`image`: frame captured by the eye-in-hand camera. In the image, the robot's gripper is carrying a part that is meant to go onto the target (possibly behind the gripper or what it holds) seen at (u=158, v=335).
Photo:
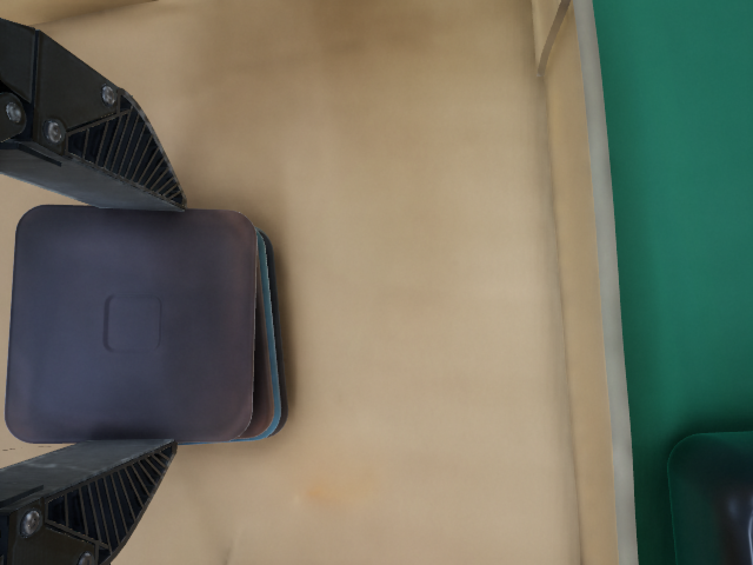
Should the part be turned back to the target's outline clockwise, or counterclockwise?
counterclockwise
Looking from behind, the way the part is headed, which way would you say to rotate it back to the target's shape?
Counterclockwise.
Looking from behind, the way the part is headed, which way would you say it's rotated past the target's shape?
Clockwise.
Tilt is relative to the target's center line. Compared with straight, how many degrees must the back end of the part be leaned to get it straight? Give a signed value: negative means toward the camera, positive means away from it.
+15°
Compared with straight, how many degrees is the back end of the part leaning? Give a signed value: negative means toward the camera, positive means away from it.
-15°
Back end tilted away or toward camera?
toward
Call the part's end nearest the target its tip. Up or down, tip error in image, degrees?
Down 2°
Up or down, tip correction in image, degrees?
Up 2°
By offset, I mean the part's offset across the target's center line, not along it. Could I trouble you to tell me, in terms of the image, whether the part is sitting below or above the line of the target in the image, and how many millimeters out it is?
Above, 4.7 mm
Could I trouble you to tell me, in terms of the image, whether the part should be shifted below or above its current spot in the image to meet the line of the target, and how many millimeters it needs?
Below, 4.7 mm
